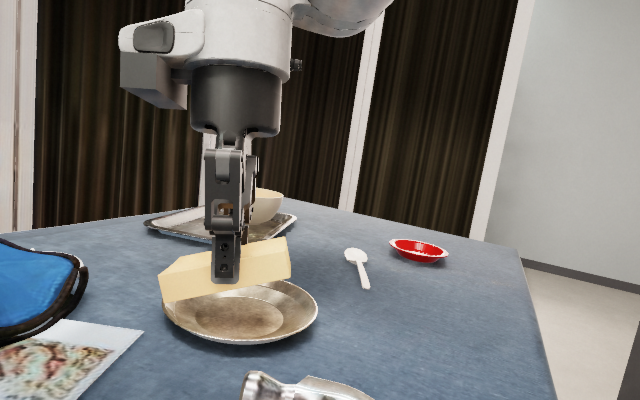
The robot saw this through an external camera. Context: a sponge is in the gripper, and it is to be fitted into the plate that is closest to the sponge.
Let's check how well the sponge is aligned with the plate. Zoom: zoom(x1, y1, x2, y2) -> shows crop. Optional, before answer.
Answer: zoom(130, 100, 430, 400)
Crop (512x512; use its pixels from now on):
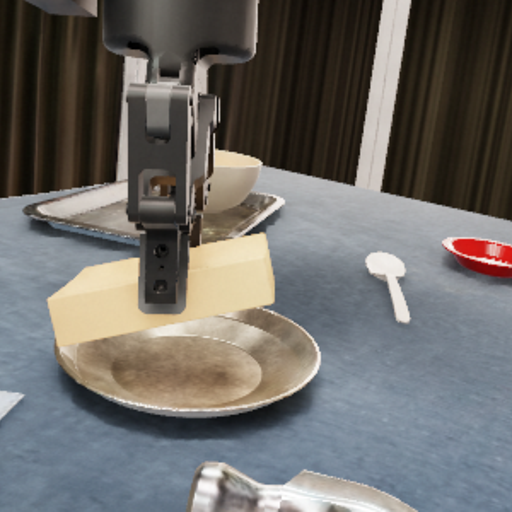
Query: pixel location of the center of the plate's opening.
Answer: [193, 341]
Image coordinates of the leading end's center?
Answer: [176, 305]
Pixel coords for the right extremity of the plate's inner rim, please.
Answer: [315, 349]
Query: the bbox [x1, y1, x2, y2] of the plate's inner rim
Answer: [60, 295, 313, 406]
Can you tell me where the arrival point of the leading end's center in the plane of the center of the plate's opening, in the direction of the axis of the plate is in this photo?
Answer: [172, 345]
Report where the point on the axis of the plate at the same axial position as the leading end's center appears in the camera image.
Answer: [197, 302]
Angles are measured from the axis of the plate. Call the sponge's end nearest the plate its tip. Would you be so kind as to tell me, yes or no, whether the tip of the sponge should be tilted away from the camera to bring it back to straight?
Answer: Yes
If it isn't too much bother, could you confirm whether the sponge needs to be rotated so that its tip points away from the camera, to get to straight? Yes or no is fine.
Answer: Yes
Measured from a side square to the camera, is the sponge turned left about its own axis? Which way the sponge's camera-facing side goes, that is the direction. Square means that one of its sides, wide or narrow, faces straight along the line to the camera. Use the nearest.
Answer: yes
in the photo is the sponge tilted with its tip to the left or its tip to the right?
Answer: right
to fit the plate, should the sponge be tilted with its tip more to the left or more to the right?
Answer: left
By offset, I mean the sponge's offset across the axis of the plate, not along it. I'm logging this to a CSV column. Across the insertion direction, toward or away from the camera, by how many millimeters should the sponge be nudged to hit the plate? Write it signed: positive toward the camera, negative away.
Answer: -6.3
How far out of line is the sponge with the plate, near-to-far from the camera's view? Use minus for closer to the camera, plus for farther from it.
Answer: -6.3 mm
